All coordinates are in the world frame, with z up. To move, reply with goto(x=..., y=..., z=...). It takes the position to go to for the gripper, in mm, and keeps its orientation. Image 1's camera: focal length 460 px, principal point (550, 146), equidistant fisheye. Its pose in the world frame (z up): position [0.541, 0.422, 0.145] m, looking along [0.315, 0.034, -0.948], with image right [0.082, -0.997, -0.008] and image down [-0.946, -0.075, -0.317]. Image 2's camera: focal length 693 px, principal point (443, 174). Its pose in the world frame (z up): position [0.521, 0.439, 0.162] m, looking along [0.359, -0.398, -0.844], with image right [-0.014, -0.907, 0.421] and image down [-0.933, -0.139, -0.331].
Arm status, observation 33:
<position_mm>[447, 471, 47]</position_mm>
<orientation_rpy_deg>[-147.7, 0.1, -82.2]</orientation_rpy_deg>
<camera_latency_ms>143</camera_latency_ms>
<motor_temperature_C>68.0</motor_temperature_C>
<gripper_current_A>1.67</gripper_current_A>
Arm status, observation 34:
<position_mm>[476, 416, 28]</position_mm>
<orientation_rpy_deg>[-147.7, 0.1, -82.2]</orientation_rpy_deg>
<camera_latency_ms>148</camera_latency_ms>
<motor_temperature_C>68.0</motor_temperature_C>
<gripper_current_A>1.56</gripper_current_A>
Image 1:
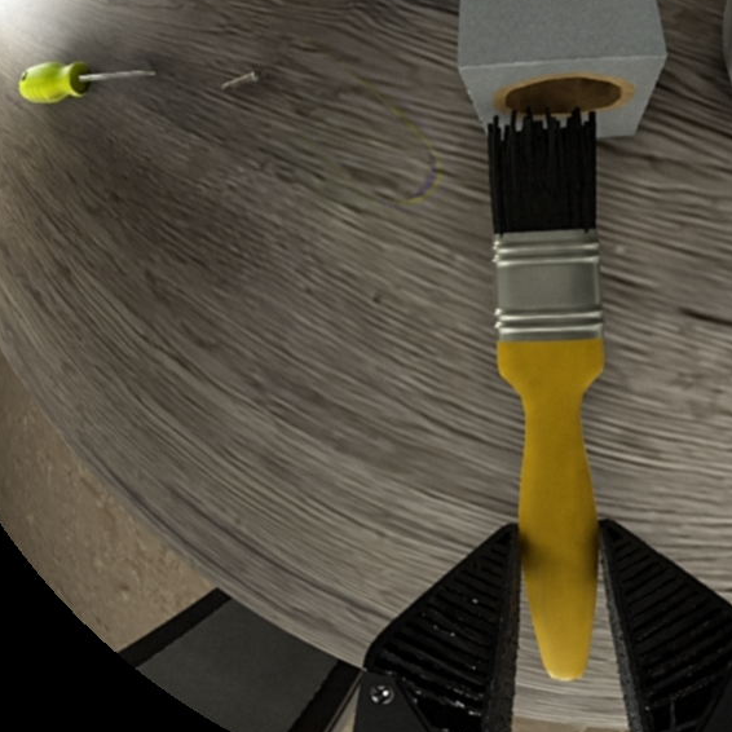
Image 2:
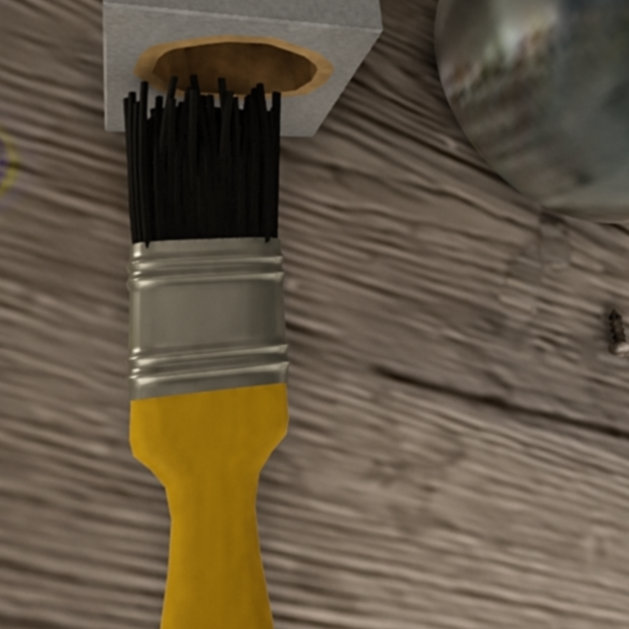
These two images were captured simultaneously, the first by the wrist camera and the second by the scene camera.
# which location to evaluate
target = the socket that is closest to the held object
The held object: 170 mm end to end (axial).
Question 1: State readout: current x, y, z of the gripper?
[476, 416, 28]

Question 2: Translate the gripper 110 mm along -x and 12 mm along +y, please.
goto(x=366, y=428, z=28)
